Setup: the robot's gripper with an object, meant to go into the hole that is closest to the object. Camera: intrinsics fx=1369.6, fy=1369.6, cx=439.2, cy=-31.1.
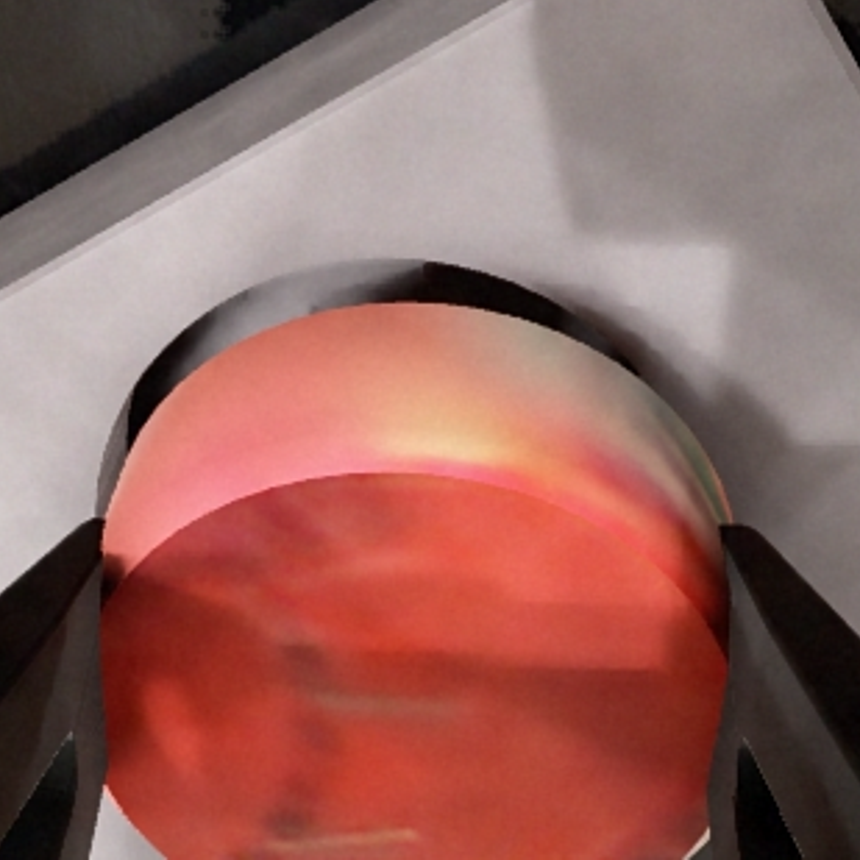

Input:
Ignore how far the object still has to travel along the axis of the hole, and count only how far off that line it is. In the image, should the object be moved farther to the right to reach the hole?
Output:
No
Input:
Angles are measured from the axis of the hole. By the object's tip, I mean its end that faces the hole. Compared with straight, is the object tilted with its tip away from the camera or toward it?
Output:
It's tilted with its tip toward the camera.
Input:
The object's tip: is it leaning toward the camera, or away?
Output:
toward
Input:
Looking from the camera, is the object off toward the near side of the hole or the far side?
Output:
Near side
